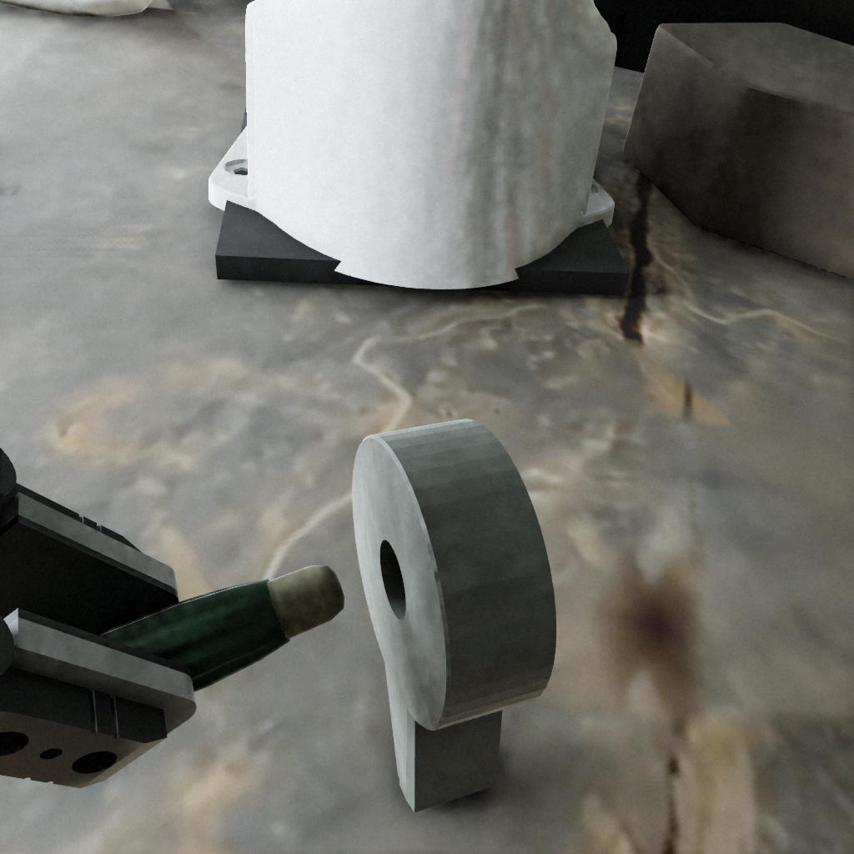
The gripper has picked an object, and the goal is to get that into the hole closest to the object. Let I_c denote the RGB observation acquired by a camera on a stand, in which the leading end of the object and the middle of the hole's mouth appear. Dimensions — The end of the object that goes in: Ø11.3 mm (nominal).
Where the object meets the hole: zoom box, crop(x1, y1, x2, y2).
crop(130, 390, 550, 810)
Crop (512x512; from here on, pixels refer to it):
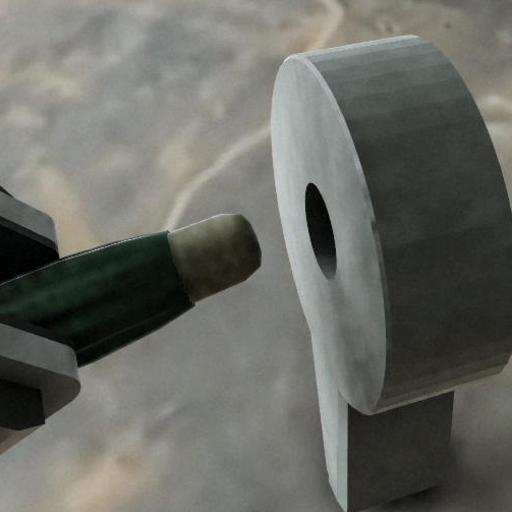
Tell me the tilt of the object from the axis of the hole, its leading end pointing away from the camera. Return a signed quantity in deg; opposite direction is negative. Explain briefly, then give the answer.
If it were straight, the object would be seen about 80° from end-on
It's seen about 91° from end-on
Its rear end leans 91 - 80 = 11° farther from the camera, so its leading end points closer to the camera
Final answer: -11
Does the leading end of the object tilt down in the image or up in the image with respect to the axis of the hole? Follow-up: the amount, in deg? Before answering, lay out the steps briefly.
Leading end at (257, 237)
30 mm back along its center line: (71, 312)
If it were straight, that would be at (58, 283)
The difference has a component of 31.6 px down in the image
At about 6.83 px/mm, that's 31.6 / 6.83 = 4.6 mm
Its rear end leans asin(4.6 / 30) = 9° that way, so its leading end points up in the image
Final answer: 9 degrees up
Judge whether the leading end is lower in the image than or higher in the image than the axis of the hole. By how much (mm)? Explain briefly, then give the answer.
Leading end at (257, 237), hole at (320, 231)
Gap along the axis ≈ 10.4 mm
Pushed straight in, it lands at (320, 222)
Its miss has a component of 8.2 px up in the image
Scale that way ≈ 6.34 px/mm
Offset = 8.2 / 6.34 = 1.3 mm
Final answer: 1.3 mm higher
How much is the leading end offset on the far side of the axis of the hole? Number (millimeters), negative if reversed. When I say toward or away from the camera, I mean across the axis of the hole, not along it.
-1.3
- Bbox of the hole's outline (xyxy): [304, 182, 336, 281]
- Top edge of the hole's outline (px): (309, 182)
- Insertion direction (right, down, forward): [0.93, -0.16, 0.32]
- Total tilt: 15 degrees
